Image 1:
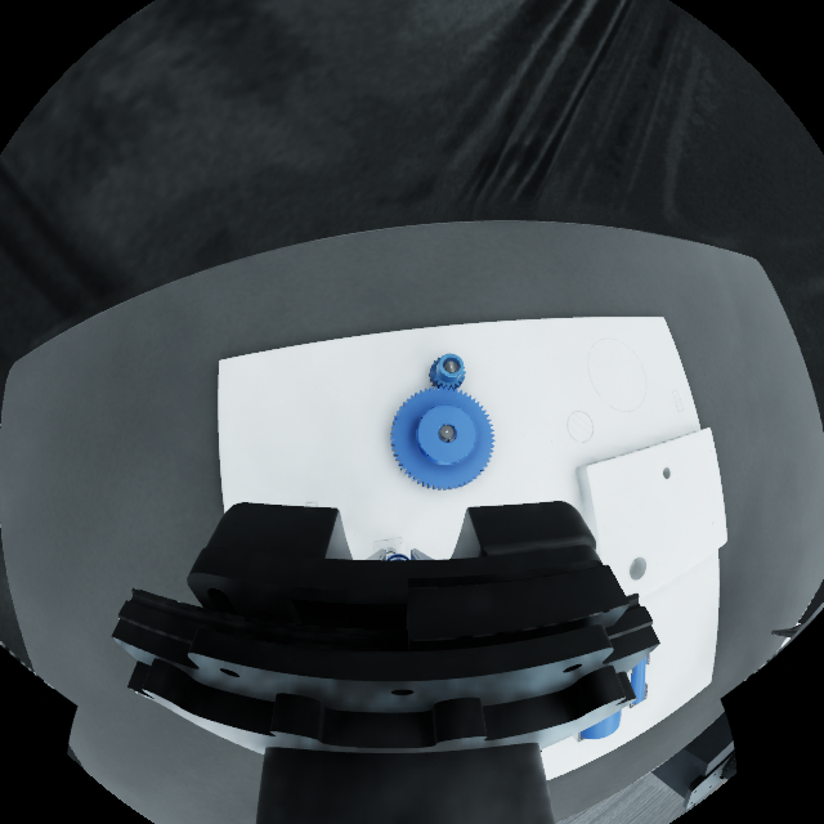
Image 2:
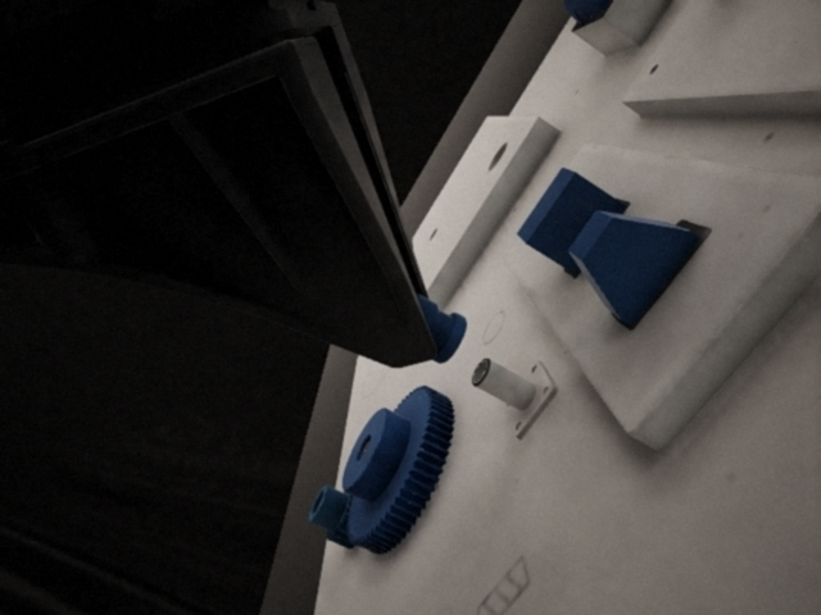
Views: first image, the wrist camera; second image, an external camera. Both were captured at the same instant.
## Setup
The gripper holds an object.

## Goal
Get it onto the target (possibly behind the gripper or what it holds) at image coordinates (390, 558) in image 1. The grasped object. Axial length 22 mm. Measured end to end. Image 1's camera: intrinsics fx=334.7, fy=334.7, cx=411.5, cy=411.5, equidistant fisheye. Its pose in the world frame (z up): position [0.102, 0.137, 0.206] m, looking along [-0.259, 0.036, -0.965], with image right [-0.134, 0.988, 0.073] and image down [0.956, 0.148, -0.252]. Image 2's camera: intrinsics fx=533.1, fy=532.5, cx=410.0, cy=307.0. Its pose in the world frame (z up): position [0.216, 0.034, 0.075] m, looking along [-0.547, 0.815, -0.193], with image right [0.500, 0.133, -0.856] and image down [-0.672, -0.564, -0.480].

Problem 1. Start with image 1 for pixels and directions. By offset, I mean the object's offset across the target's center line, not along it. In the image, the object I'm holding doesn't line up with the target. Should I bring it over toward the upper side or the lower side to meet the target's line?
upper

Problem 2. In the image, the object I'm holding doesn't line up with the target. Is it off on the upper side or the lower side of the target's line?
lower

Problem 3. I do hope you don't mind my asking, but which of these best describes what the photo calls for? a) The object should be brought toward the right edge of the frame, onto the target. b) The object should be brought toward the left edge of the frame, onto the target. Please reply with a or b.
b

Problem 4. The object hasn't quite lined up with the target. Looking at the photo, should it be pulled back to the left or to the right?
It should be pulled back to the left.

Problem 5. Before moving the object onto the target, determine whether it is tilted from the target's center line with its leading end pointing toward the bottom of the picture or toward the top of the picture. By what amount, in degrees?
0°

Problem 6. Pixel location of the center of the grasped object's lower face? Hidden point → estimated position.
x=398, y=566

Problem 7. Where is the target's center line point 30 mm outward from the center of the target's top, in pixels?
x=391, y=570

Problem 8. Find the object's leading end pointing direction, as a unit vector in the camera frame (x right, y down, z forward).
[-0.05, 0.25, 0.97]

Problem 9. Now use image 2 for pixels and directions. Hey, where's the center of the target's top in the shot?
x=480, y=371

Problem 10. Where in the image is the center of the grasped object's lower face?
x=453, y=340

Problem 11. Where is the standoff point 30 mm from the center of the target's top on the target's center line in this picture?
x=383, y=318

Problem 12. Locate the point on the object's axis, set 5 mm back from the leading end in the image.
x=437, y=332

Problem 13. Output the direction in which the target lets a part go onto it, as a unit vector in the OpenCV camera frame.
[0.86, 0.48, 0.19]

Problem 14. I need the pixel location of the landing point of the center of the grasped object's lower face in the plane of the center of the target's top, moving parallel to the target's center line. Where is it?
x=483, y=357

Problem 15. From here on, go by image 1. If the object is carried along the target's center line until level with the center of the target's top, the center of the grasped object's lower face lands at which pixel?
x=397, y=562

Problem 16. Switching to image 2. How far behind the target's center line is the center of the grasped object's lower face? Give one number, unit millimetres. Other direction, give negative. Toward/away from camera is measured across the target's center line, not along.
2.3
